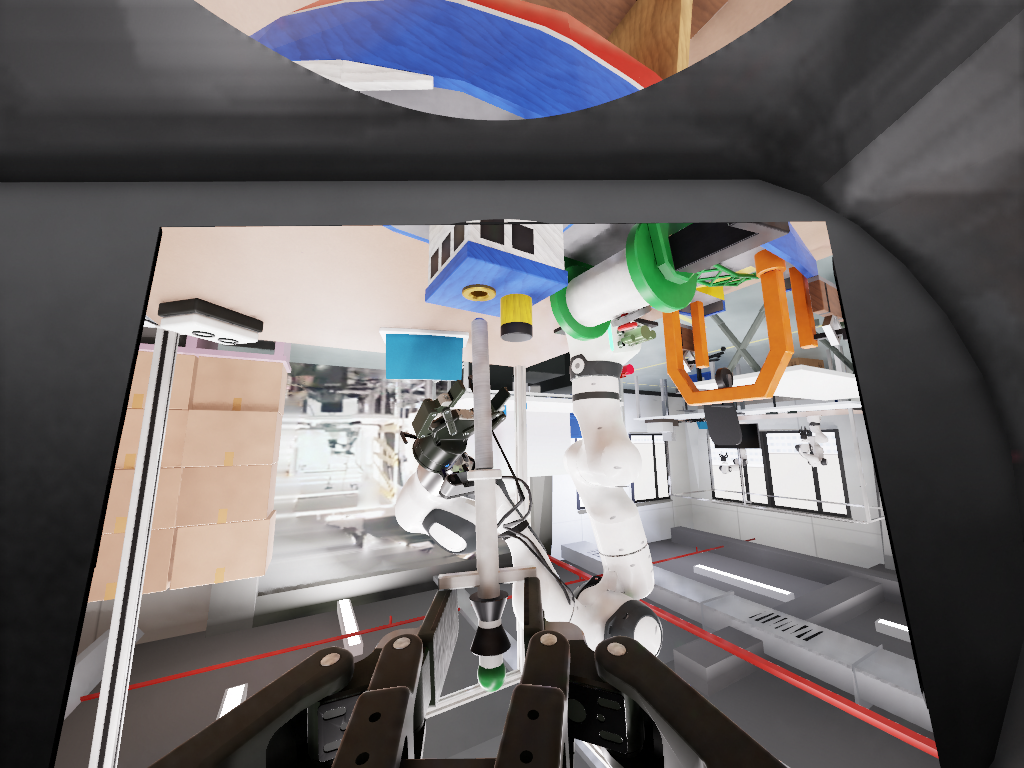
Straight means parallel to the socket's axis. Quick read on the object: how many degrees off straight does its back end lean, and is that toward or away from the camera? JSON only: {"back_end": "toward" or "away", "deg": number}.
{"back_end": "toward", "deg": 6}
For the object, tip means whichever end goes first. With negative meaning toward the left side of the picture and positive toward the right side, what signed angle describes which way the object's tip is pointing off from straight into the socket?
-2°
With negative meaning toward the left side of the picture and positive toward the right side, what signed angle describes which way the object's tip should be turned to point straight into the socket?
+2°
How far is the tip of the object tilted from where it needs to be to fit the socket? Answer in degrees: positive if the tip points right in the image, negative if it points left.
-2°
